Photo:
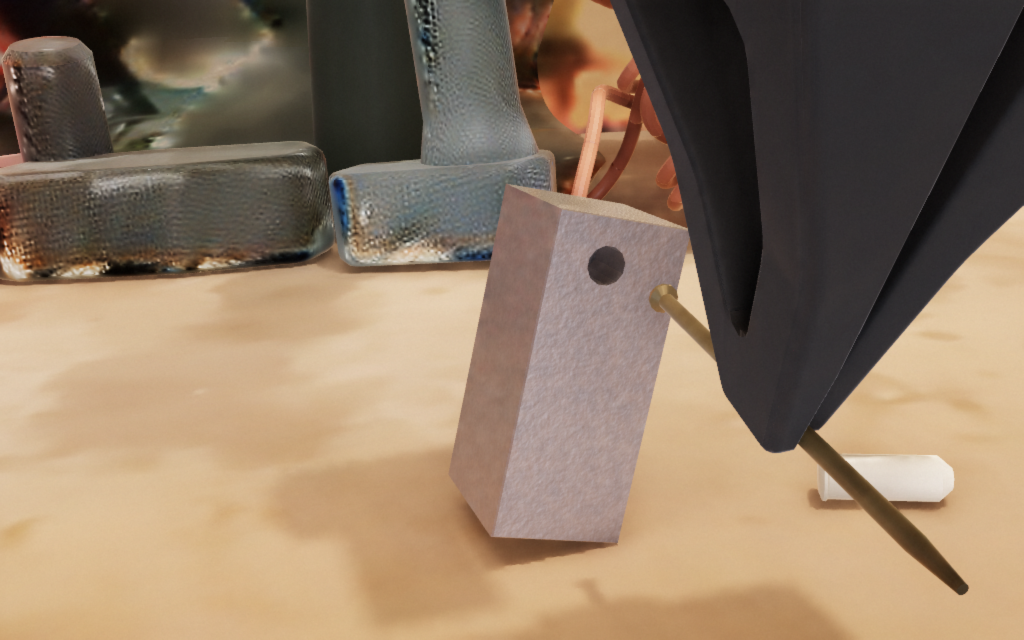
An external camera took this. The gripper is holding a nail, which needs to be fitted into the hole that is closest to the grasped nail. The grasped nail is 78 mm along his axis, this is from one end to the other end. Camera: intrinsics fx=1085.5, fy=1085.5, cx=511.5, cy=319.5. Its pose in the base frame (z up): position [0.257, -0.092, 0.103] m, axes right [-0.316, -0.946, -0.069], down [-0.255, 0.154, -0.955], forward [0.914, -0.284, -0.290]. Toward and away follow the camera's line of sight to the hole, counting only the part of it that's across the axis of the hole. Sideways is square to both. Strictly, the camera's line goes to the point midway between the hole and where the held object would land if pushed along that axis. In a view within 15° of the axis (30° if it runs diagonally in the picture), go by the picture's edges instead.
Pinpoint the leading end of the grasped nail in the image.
(661, 296)

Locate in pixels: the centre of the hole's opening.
(606, 265)

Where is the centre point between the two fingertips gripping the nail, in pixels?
(770, 414)

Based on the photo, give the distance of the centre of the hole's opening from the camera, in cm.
19.4 cm

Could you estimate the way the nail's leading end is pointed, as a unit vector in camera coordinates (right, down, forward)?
[-0.25, -0.38, 0.89]

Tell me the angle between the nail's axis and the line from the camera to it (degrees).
31°

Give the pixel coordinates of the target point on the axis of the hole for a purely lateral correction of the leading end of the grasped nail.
(661, 294)

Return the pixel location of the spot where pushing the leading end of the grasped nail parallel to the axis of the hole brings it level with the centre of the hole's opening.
(606, 267)

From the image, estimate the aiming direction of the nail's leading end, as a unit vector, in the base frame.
[0.99, -0.08, 0.12]

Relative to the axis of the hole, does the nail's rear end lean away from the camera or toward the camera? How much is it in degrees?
0°

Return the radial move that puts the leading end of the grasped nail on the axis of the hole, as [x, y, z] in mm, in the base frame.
[0.0, 0.0, 0.2]

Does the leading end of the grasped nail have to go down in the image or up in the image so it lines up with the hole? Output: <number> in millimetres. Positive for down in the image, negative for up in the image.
-0.2

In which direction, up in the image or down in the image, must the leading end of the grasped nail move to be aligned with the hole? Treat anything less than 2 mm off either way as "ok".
ok
